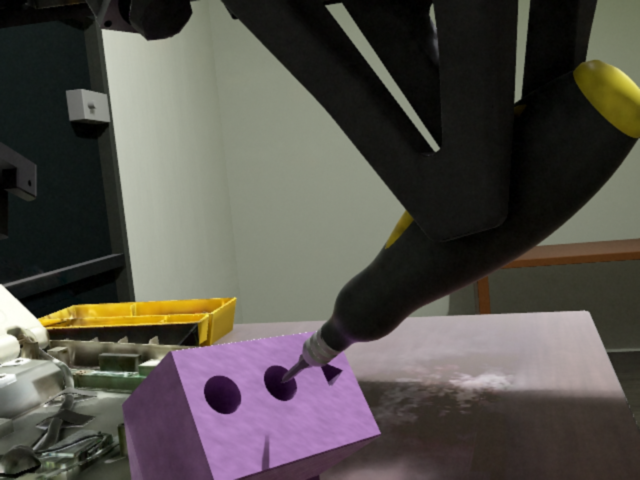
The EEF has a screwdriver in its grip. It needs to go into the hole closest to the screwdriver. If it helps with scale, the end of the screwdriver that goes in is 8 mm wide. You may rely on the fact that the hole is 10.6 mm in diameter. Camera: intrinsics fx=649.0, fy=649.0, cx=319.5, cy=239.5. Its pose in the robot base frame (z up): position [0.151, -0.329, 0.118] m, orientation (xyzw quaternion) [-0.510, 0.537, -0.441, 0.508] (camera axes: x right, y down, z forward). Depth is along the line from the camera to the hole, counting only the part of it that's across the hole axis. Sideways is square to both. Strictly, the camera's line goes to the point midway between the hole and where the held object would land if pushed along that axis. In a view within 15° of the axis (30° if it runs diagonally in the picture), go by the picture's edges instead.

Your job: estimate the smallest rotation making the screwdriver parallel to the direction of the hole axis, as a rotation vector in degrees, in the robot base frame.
[0, 0, 0]
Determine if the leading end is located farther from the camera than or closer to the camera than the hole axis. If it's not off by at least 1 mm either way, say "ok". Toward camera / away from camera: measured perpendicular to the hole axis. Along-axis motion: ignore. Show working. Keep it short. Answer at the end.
Leading end at (281, 382), hole at (280, 382)
Gap along the axis ≈ 6.6 mm
Pushed straight in, it lands at (268, 393)
Its miss has a component of 15.7 px closer to the camera
Scale that way ≈ 2.82 px/mm
Offset = 15.7 / 2.82 = 5.6 mm
=> closer
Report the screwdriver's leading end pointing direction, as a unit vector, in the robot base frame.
[0.53, 0.63, -0.57]
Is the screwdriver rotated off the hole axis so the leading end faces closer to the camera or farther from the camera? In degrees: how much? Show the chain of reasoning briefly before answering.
If it were straight, the screwdriver would be seen about 42° from end-on
It's seen about 42° from end-on
Its back end leans 42 - 42 = 0°
=> 0°
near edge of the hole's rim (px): (269, 392)
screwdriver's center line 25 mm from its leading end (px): (335, 336)
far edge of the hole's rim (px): (291, 373)
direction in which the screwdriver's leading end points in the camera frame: [-0.55, 0.57, 0.61]
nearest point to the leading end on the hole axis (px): (293, 372)
